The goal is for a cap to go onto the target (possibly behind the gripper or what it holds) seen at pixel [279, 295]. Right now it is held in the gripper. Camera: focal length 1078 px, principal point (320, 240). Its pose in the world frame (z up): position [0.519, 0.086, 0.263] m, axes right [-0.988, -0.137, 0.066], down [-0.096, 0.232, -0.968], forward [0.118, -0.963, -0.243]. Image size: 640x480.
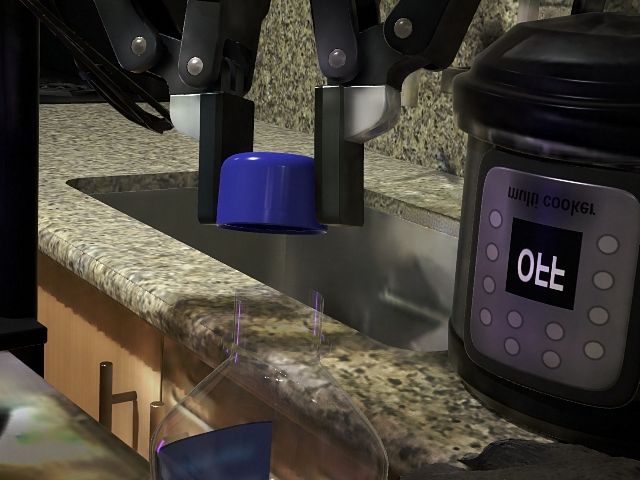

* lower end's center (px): (272, 229)
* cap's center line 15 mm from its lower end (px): (275, 176)
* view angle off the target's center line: 73 deg
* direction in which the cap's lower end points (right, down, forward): [-0.05, 1.00, -0.07]
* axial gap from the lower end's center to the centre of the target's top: 19.2 mm
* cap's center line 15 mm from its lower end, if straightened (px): (275, 177)
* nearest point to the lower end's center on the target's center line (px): (283, 230)
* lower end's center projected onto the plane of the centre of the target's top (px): (268, 295)
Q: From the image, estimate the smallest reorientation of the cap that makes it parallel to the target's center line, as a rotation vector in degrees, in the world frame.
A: [-18, -3, 0]
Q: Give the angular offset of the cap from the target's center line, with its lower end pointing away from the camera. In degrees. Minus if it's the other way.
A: -18
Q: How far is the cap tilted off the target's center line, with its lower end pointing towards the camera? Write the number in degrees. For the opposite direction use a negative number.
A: 18
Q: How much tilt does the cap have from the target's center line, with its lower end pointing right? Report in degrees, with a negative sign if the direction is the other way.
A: 0
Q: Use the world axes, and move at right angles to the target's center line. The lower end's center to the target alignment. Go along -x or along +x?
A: -x
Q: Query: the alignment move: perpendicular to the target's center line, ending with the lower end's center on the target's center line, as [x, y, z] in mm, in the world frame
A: [-3.1, -0.4, 0.0]
